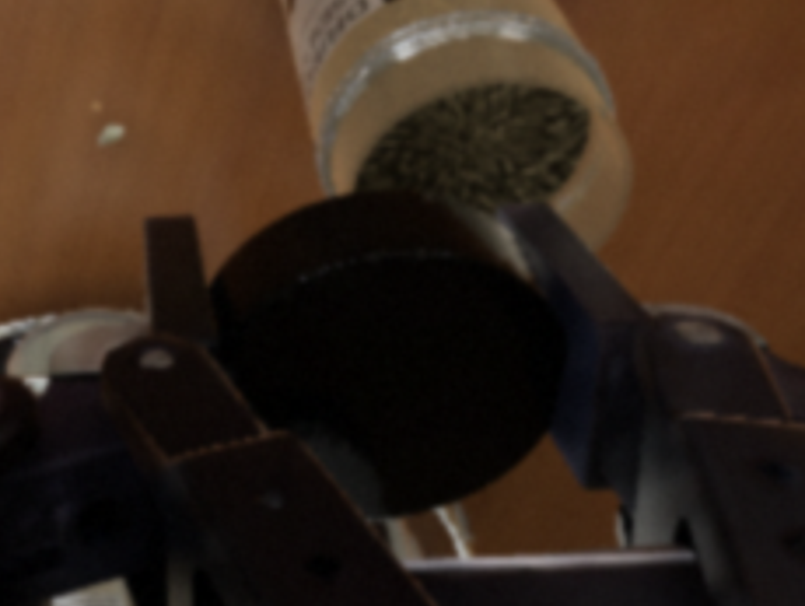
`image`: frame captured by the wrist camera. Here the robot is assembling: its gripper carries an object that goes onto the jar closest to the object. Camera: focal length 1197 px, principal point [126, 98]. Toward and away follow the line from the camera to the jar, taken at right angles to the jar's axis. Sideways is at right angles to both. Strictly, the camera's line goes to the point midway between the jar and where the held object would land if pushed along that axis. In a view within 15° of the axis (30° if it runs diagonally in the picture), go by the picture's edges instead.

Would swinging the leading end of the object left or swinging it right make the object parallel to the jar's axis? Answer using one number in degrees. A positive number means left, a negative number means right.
-3
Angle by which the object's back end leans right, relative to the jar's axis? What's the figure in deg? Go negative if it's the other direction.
3
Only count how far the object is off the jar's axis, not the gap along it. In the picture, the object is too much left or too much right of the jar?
Too much left
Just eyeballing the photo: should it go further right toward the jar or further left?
It should go further right.
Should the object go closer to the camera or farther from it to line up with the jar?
Closer
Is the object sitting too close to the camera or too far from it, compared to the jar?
Too far
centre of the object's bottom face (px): [365, 329]
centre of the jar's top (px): [486, 198]
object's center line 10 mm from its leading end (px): [383, 384]
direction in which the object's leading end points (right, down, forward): [-0.05, -0.51, 0.86]
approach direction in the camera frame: [0.01, -0.54, 0.84]
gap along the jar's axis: 17.3 mm
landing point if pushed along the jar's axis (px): [345, 243]
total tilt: 4°
